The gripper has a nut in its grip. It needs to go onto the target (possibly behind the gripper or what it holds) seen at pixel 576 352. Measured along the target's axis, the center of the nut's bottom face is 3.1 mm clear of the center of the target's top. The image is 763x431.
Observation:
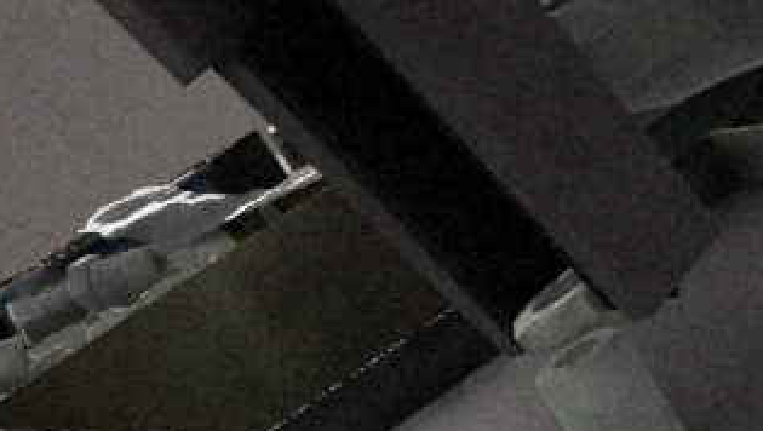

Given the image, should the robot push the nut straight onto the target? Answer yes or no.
No. Swing the nut's rear end 7° right and 3° toward the camera, pivoting on its leading end. Shift the nut 4.4 mm left and 1.8 mm toward the camera. Then guide it straight on.
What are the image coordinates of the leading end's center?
(593, 304)
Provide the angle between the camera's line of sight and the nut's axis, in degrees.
80°
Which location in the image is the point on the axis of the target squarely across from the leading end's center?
(561, 329)
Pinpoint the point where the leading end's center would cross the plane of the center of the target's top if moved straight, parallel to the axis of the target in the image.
(608, 327)
